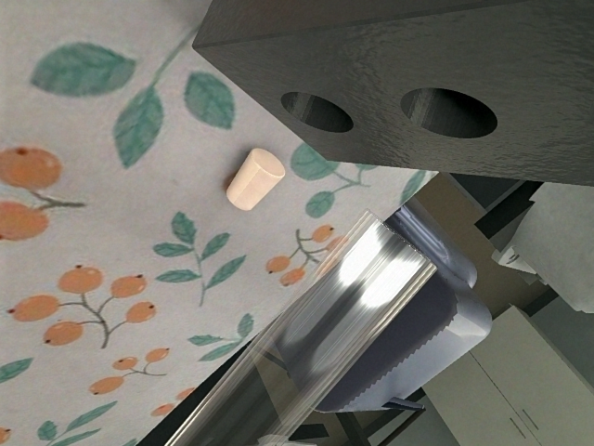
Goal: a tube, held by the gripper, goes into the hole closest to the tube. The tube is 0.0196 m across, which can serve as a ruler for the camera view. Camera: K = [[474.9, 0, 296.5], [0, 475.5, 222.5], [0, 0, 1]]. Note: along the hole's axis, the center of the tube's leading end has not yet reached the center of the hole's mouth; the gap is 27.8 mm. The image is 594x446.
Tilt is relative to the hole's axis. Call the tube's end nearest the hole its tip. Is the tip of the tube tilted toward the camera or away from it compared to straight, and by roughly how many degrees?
Toward the camera, 11°
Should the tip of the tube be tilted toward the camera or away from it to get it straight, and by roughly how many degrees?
Away from the camera, 11°
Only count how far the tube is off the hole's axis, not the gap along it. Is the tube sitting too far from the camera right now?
Yes
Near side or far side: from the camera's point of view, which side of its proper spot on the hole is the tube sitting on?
Far side
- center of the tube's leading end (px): [401, 236]
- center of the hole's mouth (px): [447, 114]
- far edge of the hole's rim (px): [440, 134]
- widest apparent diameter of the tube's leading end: 95 px
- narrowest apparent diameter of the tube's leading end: 1 px
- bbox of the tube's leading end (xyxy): [366, 207, 439, 267]
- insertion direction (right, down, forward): [0.36, -0.92, 0.16]
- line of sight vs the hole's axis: 63°
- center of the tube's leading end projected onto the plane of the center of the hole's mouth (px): [442, 120]
